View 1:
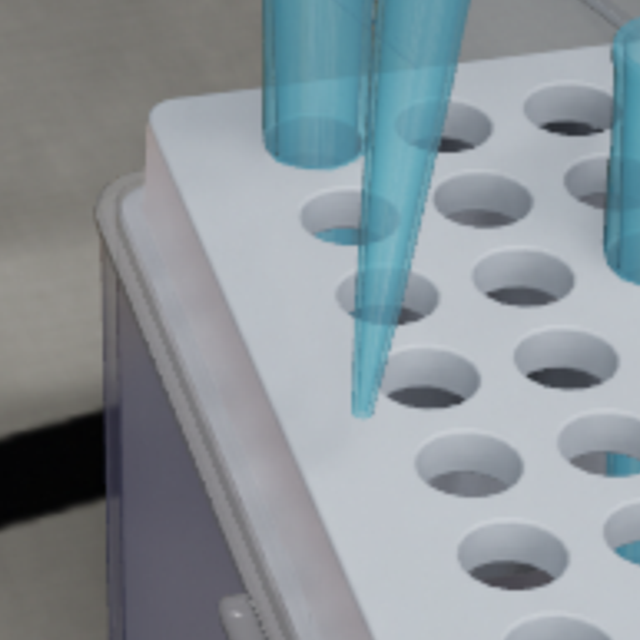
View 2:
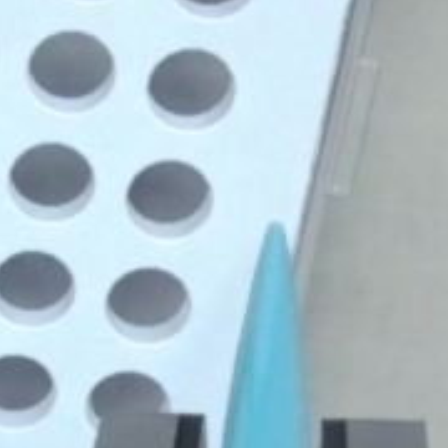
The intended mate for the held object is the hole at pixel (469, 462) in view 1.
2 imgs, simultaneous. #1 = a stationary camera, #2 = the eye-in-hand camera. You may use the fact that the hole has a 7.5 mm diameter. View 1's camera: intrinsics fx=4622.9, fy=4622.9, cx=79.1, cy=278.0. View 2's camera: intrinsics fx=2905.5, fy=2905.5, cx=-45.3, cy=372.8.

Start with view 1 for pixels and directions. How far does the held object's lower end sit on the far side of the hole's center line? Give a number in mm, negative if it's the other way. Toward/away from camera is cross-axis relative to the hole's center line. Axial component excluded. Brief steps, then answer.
View 1: leading end at (361, 413), hole at (469, 462)
View 2: leading end at (275, 229), hole at (168, 201)
Let g be the gap along the axis, d the offset away from view 1's camera, and s the offset to the right in view 1
s ≈ -7.7 mm
In view 1 it looks 2.9 mm out along the axis: 0.79 g + 0.61 d + 0.01 s = 2.9
In view 2 it looks 8.9 mm across the axis (right is positive): -0.56 d - 0.83 s = 8.9
Solving: g = 7.2 mm, d = -4.5 mm
So: -4.5
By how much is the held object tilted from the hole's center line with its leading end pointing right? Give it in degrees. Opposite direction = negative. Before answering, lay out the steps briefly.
Leading end at (361, 413)
30 mm back along its center line: (416, 42)
If it were straight, that would be at (378, 49)
The difference has a component of 37.7 px right
At about 15.24 px/mm, that's 37.7 / 15.24 = 2.5 mm
Its tail end leans asin(2.5 / 30) = 5° that way, so its leading end points left
So: -5
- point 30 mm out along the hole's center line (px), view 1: (491, 110)
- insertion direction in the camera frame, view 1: [0.00, 0.81, 0.58]
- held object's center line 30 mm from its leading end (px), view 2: (269, 385)
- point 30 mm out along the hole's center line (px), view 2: (185, 349)
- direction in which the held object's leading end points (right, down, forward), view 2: [0.12, -0.45, 0.89]
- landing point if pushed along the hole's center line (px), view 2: (269, 195)
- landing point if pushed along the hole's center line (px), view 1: (358, 495)
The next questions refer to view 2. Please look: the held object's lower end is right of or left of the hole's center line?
right
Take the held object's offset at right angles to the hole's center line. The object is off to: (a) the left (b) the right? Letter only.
b
